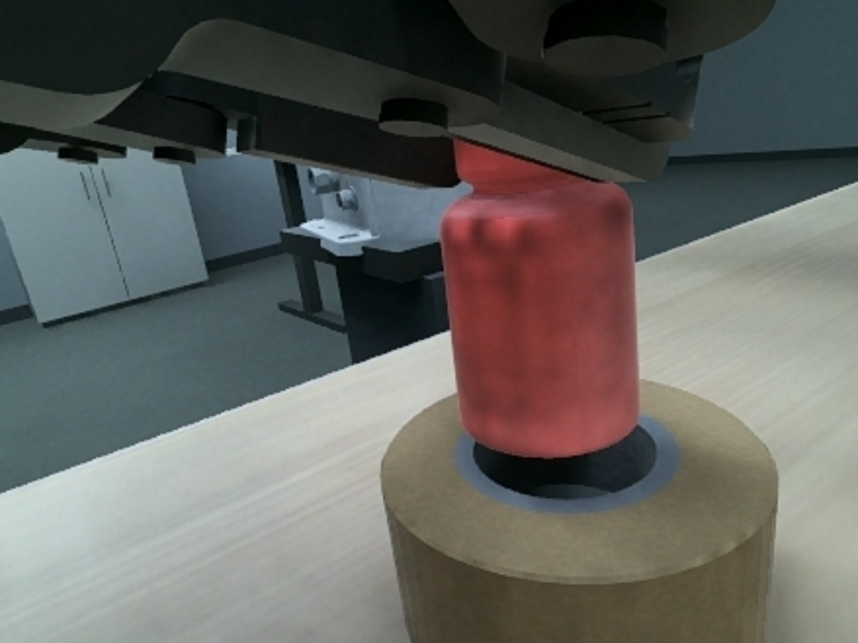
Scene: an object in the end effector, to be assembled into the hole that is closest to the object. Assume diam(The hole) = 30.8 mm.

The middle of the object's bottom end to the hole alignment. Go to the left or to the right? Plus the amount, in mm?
Right, 2.0 mm
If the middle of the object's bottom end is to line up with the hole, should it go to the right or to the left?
Right
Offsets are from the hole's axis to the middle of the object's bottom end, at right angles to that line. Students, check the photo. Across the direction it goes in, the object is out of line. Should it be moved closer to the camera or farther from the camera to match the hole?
Farther
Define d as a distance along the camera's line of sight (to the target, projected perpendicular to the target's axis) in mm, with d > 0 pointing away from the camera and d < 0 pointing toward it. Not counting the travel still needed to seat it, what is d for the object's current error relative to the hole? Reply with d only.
-2.9
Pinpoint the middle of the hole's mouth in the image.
(561, 446)
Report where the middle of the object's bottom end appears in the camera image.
(546, 414)
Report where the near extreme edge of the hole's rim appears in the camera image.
(565, 499)
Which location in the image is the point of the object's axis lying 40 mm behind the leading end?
(528, 168)
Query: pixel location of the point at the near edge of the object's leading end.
(549, 460)
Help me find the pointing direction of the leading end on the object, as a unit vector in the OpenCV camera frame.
[0.14, 0.94, 0.31]
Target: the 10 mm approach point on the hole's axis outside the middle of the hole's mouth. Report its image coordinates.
(558, 394)
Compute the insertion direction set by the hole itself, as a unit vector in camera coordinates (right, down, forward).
[0.14, 0.94, 0.32]
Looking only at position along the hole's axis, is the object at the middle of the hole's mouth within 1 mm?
No
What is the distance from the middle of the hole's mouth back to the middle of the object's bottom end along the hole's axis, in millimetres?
7.9 mm
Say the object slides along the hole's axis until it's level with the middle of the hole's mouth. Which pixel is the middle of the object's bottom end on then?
(549, 455)
